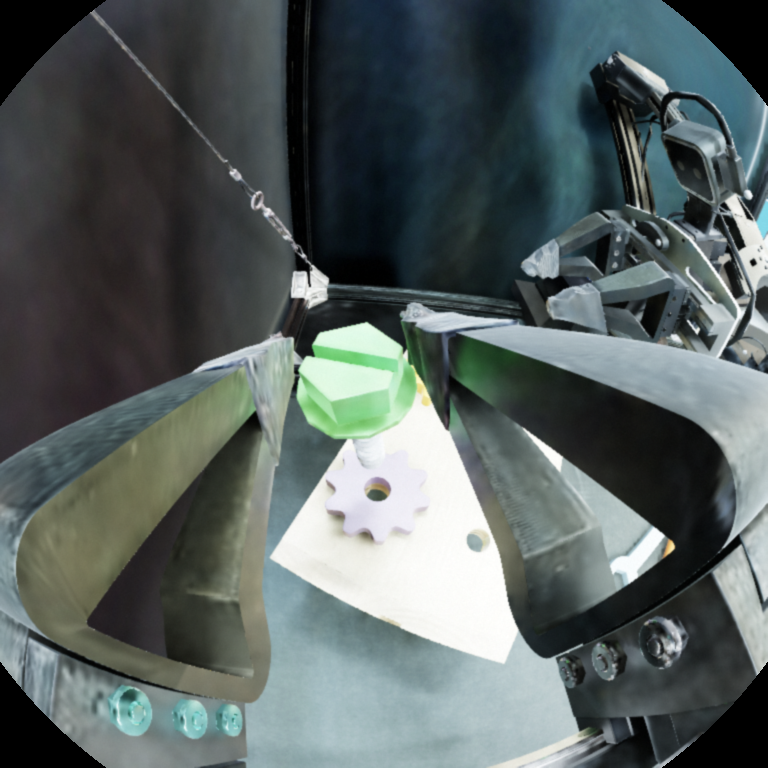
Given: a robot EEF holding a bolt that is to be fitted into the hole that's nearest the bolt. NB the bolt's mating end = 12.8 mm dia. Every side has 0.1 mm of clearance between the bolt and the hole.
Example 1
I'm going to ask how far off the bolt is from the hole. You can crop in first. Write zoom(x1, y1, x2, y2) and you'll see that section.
zoom(240, 390, 430, 580)
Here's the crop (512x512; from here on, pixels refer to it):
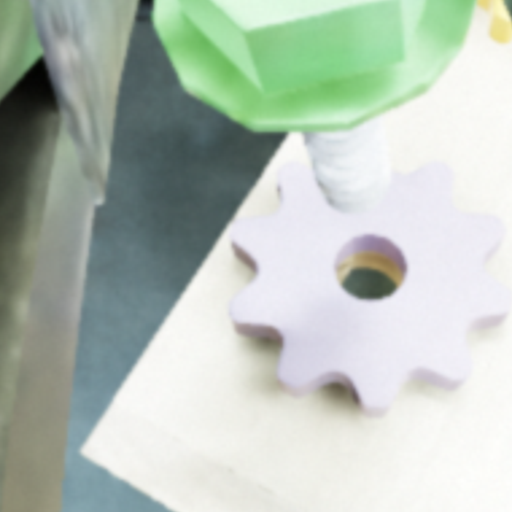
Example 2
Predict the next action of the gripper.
Swing the bolt's rear end 7° to the right and 4° away from the viewer, pivoting on its leading end. Shift the bolt 4.0 mm to the right and 0.6 mm away from the viewer. Then slide it straight in.
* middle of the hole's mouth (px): (370, 266)
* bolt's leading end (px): (354, 181)
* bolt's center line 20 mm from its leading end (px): (340, 119)
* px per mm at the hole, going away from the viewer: 5.0
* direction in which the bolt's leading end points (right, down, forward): [0.06, 0.60, 0.80]
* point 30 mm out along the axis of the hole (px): (379, 196)
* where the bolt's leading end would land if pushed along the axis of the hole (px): (348, 267)
